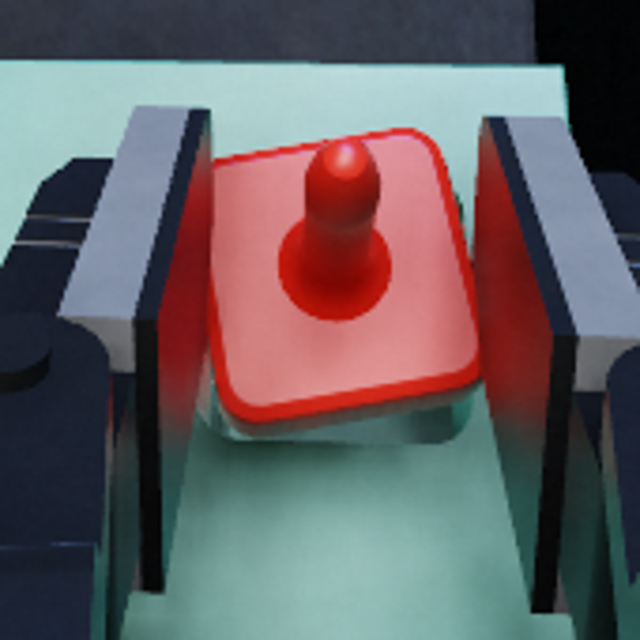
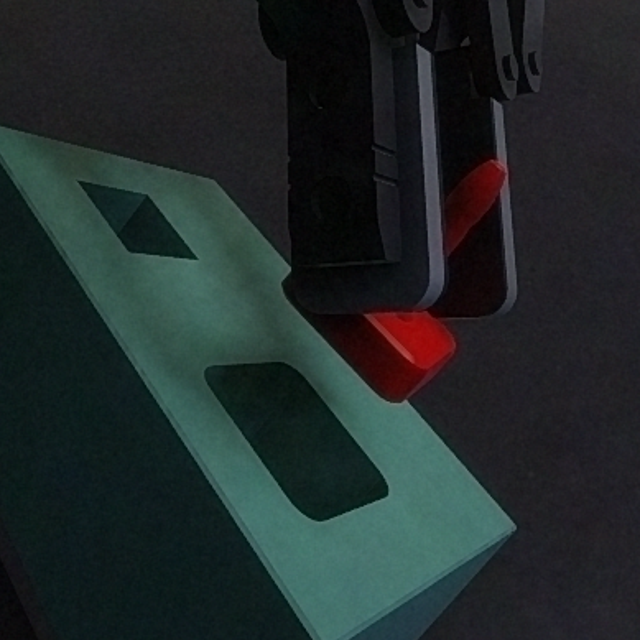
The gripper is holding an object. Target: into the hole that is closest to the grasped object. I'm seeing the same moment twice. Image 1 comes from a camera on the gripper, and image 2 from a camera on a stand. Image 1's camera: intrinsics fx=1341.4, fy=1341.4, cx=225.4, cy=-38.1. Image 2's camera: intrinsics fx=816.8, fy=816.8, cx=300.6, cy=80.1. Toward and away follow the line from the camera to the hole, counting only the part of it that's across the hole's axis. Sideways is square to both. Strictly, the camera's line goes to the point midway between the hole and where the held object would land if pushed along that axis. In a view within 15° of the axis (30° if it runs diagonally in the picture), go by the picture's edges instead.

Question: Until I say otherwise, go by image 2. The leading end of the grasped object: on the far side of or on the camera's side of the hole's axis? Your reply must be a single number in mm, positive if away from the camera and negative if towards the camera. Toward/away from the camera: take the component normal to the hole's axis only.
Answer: 1
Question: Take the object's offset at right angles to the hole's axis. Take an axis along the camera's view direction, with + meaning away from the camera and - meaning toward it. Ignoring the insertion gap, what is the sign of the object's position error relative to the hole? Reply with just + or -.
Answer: +
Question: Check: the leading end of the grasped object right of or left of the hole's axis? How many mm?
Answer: 3 mm left
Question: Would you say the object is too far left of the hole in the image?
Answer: Yes
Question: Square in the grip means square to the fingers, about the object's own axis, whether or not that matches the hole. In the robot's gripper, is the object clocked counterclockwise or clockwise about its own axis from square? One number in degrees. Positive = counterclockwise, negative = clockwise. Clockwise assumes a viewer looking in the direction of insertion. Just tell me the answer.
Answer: 12
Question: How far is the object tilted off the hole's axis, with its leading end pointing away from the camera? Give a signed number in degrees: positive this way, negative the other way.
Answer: 1
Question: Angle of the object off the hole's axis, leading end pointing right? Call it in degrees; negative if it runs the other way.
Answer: -1
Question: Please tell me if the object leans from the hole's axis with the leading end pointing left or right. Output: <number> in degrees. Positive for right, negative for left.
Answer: -1
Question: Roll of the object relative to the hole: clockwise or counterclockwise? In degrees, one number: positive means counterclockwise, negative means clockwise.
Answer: 11
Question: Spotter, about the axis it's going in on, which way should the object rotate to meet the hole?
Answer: Clockwise
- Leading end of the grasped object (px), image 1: (332, 287)
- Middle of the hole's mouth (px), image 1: (333, 301)
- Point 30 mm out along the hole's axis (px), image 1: (338, 223)
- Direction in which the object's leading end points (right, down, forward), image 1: [0.04, 0.48, 0.88]
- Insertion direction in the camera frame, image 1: [0.06, 0.46, 0.89]
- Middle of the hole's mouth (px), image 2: (298, 431)
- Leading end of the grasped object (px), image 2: (356, 334)
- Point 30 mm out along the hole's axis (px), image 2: (411, 294)
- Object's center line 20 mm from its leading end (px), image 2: (433, 242)
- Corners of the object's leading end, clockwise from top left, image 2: (270, 286), (330, 272), (434, 377), (390, 413)
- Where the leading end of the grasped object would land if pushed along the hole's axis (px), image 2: (289, 416)
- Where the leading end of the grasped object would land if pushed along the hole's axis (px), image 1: (329, 329)
